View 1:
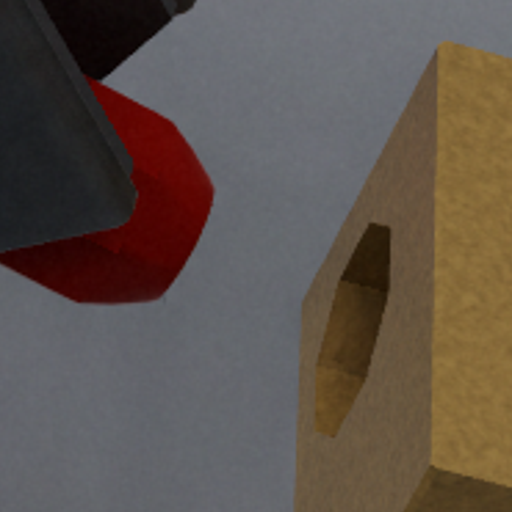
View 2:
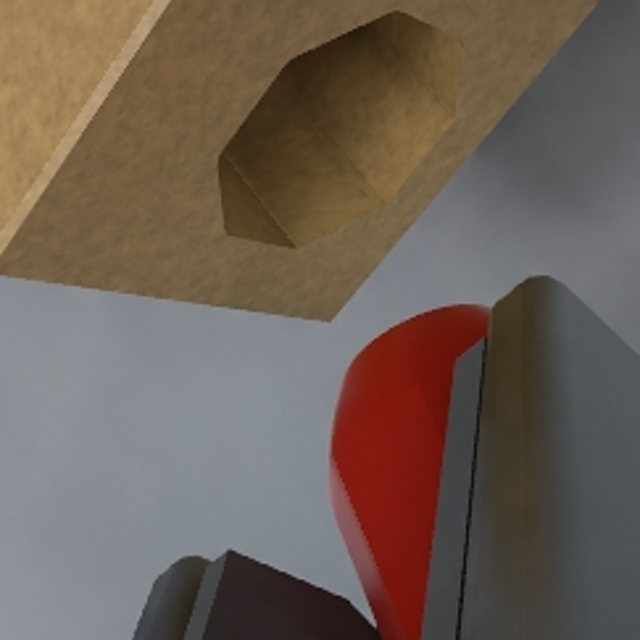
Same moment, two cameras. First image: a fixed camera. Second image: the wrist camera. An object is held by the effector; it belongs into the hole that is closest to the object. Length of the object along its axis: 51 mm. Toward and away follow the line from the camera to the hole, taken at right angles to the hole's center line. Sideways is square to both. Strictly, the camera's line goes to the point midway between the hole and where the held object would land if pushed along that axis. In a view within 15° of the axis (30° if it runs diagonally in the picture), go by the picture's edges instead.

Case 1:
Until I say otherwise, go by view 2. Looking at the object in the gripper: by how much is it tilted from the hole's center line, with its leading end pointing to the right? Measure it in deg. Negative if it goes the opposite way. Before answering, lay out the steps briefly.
Leading end at (424,356)
10 mm back along its center line: (485,490)
If it were straight, that would be at (517,474)
The difference has a component of 34.3 px to the left
At about 16.81 px/mm, that's 34.3 / 16.81 = 2.0 mm
Its rear end leans asin(2.0 / 10) = 12° that way, so its leading end points to the right
=> 12
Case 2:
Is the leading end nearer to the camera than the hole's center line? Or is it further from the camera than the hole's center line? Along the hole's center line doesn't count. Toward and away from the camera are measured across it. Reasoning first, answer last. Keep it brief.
View 2: leading end at (424,356), hole at (342,138)
View 1: leading end at (184,244), hole at (352,329)
Let g be the gap along the axis, d the offset away from view 2's camera, and s the offset to the right in view 2
s ≈ -4.7 mm
In view 2 it looks 13.6 mm out along the axis: 0.83 g + 0.56 d + 0.02 s = 13.6
In view 1 it looks 15.4 mm out along the axis: 0.97 g + 0.22 d - 0.09 s = 15.4
Solving: g = 14.9 mm, d = 2.4 mm
=> Further
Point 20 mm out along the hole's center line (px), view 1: (125,269)
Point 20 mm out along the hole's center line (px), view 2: (523,356)
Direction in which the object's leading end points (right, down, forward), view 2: [-0.32, -0.84, 0.44]
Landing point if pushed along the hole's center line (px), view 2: (300,199)
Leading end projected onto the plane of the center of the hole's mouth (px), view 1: (351,288)
